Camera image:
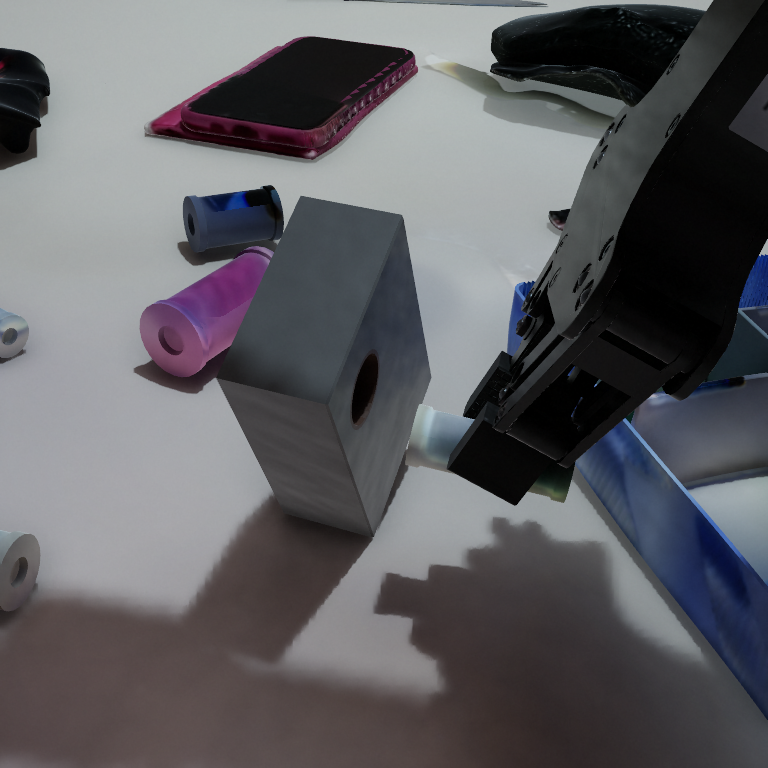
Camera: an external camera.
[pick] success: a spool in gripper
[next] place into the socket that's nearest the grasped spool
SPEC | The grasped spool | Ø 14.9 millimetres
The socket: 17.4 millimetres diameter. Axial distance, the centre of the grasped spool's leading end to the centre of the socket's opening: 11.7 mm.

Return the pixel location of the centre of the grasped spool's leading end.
[412, 434]
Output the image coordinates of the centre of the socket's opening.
[365, 389]
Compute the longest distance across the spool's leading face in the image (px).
63
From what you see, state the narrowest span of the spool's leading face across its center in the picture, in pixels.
4
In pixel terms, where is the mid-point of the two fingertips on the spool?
[489, 449]
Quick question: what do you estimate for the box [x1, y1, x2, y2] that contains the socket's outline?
[351, 353, 378, 425]
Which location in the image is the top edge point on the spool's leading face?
[419, 403]
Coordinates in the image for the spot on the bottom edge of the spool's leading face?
[405, 464]
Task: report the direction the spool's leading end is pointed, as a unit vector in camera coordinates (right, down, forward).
[-0.97, -0.23, 0.10]
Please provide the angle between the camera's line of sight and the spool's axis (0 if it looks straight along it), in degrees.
86.5
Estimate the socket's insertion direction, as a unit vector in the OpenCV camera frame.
[-0.94, -0.22, 0.27]
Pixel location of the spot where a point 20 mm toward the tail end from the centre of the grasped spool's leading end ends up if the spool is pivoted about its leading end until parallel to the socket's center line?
[493, 454]
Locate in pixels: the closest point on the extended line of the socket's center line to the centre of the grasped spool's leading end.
[412, 400]
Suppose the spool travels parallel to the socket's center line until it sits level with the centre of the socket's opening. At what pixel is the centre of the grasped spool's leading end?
[367, 423]
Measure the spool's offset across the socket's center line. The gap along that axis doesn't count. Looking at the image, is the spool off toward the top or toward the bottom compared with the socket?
It's off toward the bottom of the image.
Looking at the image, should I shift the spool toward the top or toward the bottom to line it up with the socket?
Shift it toward the top of the image.
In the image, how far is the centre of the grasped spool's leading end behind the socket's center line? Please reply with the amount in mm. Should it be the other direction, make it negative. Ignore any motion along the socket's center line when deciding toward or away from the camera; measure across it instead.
8.4
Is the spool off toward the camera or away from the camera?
away from the camera
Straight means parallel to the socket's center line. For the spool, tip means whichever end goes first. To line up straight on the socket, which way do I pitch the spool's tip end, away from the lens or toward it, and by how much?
Away from the lens, 9.9°
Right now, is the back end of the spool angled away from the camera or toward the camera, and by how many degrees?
Away from the camera, 9.9 degrees
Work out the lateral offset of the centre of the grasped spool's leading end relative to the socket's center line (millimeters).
11.4
